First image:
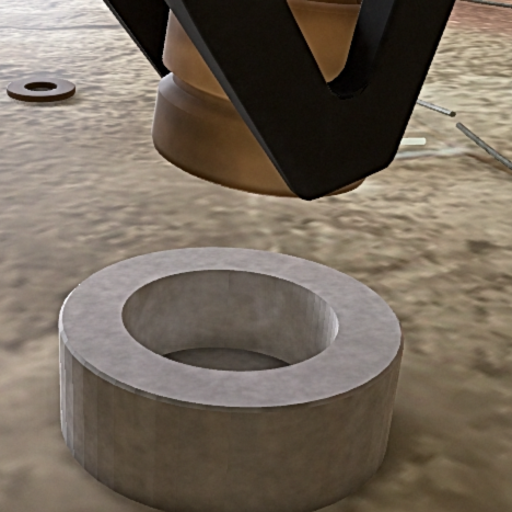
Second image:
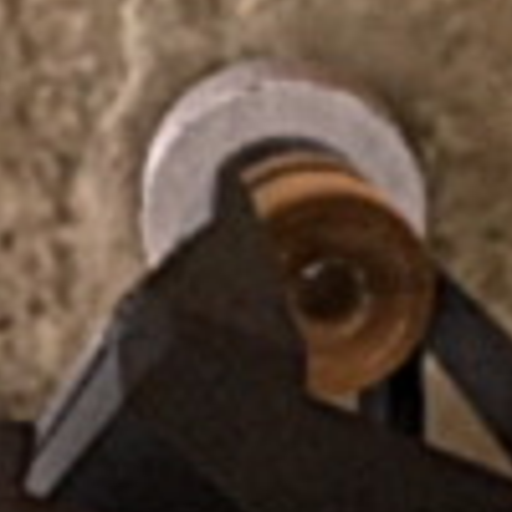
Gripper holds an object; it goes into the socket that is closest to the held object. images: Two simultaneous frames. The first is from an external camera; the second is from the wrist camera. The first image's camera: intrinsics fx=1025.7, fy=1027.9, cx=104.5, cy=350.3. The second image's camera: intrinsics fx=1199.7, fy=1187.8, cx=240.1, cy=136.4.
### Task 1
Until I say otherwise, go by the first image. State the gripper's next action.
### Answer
Tilt the object's back end 7 degrees left, pivoting on its leading end. Shift the object 2.6 mm left and 4.6 mm closer to the camera. Then guide it straight in.
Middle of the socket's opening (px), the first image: (229, 315)
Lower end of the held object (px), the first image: (257, 158)
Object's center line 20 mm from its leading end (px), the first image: (285, 26)
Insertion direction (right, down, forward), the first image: [0.00, 0.87, 0.50]
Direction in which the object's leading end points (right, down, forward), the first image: [-0.13, 0.86, 0.50]
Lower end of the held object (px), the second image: (296, 245)
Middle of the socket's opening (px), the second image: (285, 220)
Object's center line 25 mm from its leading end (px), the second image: (327, 297)
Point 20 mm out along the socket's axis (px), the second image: (294, 261)
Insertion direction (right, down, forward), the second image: [-0.04, -0.30, 0.95]
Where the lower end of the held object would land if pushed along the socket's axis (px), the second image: (284, 194)
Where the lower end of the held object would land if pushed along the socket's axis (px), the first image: (246, 304)
